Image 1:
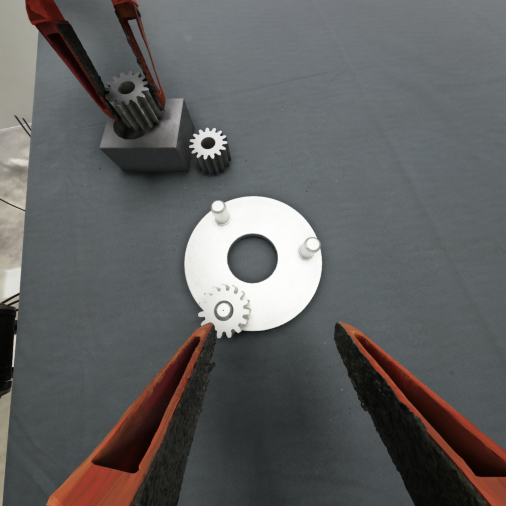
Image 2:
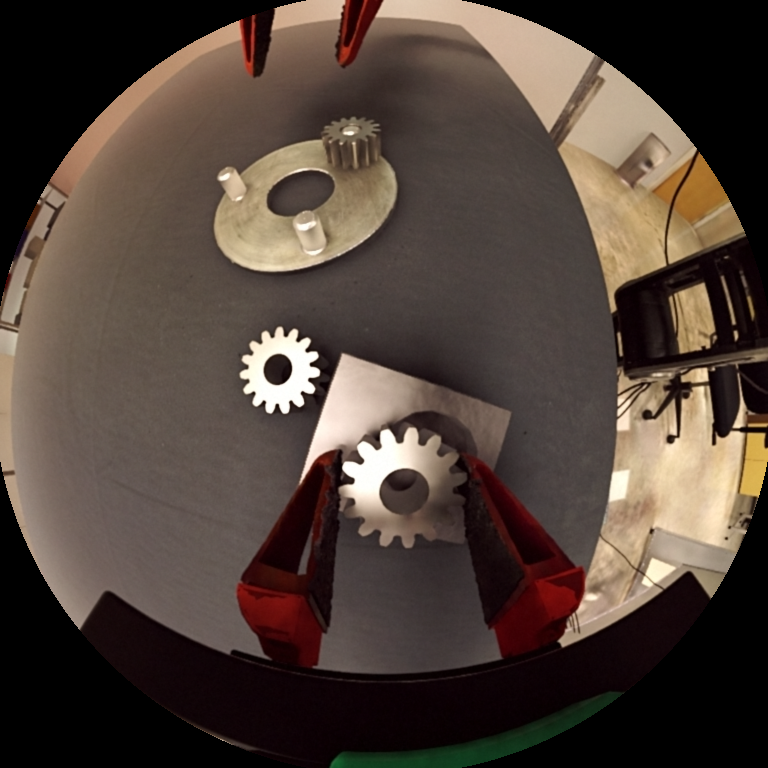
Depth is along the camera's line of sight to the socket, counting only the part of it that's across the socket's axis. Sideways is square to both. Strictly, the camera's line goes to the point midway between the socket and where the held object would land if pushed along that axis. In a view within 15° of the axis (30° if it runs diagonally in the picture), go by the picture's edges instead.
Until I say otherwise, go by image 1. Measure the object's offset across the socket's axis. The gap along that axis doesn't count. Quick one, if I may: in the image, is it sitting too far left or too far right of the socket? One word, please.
right

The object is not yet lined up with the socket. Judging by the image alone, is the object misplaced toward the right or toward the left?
Toward the right
